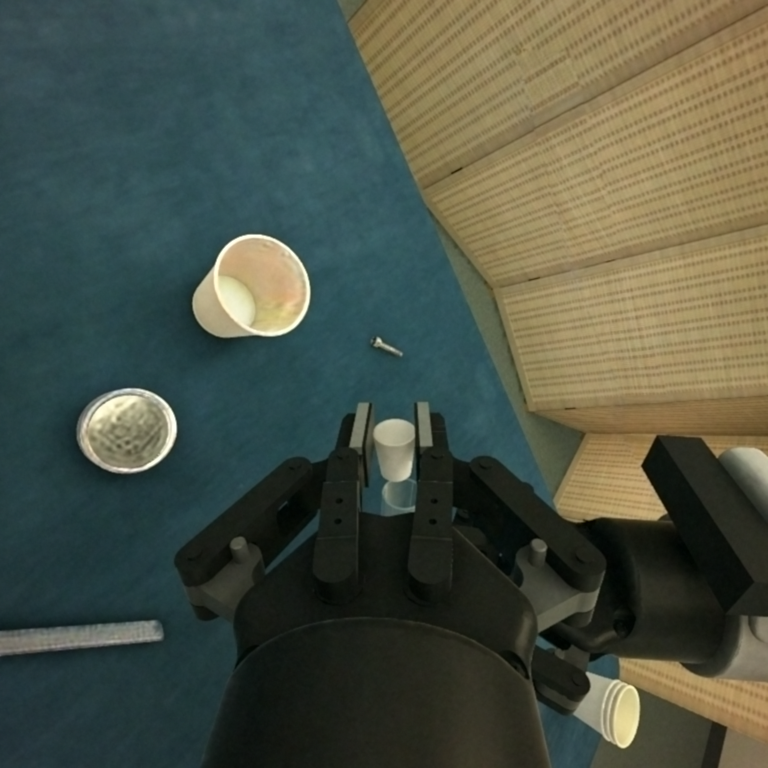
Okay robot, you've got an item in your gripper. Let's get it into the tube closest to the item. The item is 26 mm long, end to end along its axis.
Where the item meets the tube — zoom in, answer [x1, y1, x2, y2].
[340, 420, 460, 540]
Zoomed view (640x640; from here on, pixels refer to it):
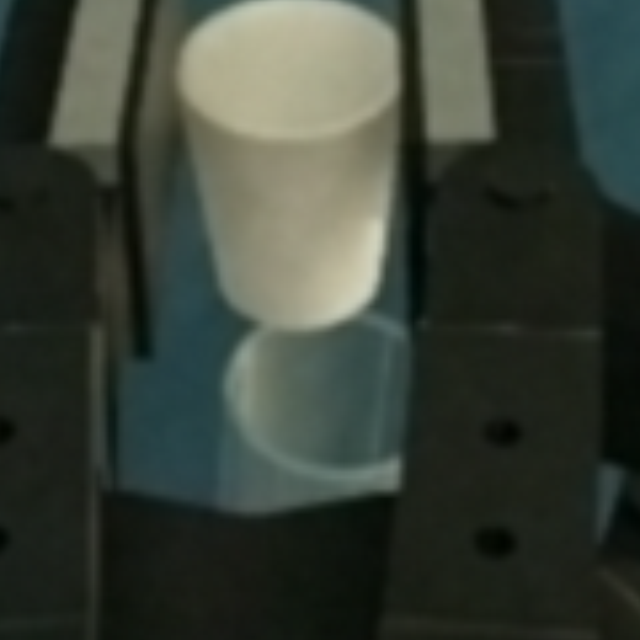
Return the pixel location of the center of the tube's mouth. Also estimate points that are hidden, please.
x=336, y=386
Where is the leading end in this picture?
x=298, y=277
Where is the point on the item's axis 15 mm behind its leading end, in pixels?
x=294, y=156
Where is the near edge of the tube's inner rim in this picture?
x=329, y=464
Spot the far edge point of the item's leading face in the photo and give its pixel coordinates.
x=305, y=222
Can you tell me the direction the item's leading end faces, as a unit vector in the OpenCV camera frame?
[0.04, 0.84, 0.54]
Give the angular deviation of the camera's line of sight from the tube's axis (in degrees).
42
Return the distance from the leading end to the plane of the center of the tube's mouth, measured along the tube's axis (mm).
5.8
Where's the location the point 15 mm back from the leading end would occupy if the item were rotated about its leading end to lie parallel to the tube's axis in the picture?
x=309, y=162
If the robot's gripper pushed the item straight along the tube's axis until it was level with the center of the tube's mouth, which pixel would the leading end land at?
x=295, y=318
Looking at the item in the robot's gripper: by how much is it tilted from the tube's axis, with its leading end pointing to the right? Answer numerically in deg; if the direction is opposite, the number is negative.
5
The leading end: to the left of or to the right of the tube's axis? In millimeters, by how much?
4.6 mm left
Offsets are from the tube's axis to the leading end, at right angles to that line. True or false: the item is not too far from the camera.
False
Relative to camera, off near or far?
Far
